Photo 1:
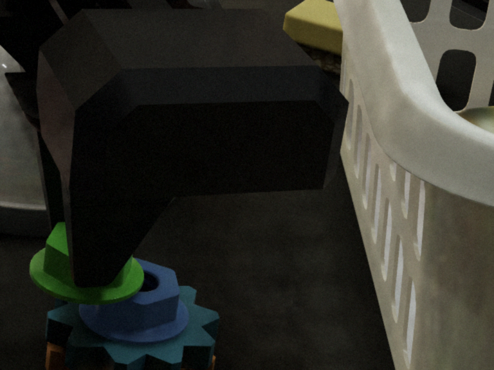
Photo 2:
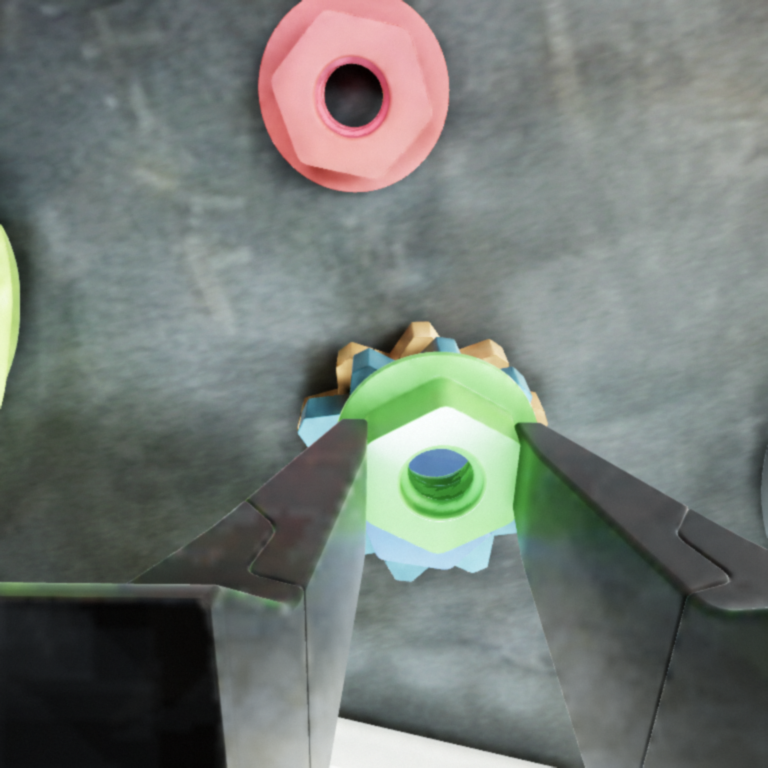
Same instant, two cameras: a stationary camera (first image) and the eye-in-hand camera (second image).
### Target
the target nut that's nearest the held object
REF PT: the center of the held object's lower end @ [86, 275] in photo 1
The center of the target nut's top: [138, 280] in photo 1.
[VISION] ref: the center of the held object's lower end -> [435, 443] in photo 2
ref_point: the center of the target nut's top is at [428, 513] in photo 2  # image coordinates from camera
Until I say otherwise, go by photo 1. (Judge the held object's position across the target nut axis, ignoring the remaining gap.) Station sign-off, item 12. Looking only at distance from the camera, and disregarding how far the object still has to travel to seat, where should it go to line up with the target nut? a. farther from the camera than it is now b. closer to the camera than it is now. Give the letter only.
a

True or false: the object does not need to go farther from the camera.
False

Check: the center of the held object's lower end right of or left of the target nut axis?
left

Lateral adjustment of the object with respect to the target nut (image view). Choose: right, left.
Right

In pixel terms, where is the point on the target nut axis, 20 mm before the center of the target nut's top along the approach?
[146, 222]

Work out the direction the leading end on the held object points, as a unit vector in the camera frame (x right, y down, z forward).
[-0.16, 0.88, 0.44]

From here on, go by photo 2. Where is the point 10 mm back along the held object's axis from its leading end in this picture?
[440, 476]

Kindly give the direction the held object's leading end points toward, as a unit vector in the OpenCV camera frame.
[-0.01, -0.43, 0.90]

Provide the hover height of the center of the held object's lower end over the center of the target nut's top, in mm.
3 mm

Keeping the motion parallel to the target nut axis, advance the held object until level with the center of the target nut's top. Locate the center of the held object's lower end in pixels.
[434, 435]

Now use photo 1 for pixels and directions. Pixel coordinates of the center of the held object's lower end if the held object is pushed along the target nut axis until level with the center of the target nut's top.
[85, 282]
